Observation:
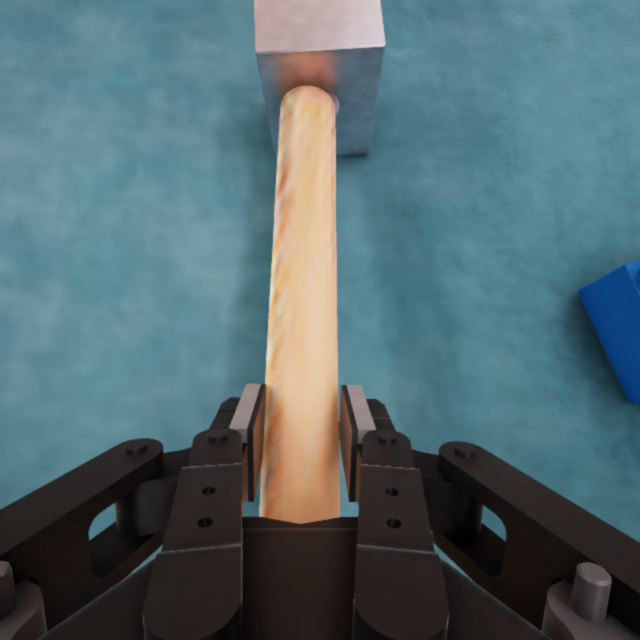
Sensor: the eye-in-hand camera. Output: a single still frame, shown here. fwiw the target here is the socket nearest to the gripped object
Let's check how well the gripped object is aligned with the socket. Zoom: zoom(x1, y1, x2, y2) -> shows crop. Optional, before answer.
zoom(160, 20, 470, 330)
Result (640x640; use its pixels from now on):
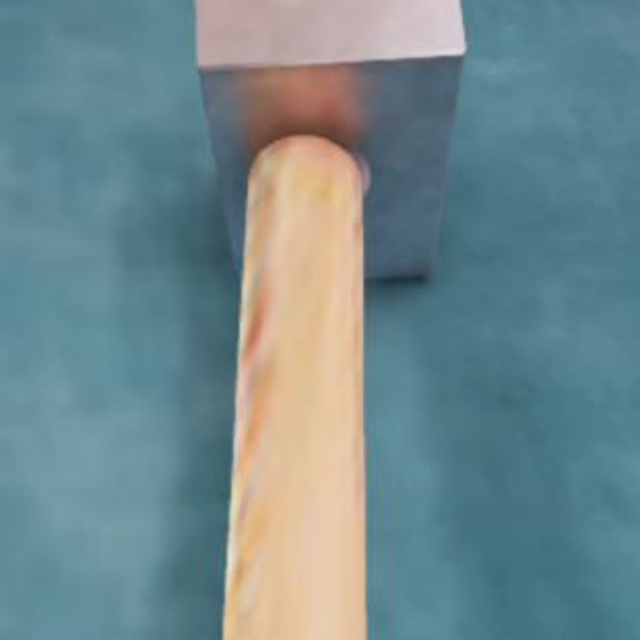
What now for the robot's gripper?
Tilt the gripped object's tail end 4° right and 9° to the far side, pivoting on its leading end. Shift the gripped object 1.6 mm right and 5.8 mm to the far side. Then slide it straight in.
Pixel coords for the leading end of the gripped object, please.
[305, 181]
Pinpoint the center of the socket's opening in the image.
[311, 182]
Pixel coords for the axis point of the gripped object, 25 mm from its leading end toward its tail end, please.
[303, 263]
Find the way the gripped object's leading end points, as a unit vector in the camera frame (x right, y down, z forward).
[0.00, -0.92, 0.40]
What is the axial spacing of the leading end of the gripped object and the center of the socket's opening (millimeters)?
4.3
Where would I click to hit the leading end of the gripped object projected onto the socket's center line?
[312, 197]
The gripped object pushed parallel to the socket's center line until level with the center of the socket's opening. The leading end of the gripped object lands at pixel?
[303, 165]
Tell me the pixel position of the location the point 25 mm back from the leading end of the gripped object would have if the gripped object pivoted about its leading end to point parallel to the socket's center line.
[311, 275]
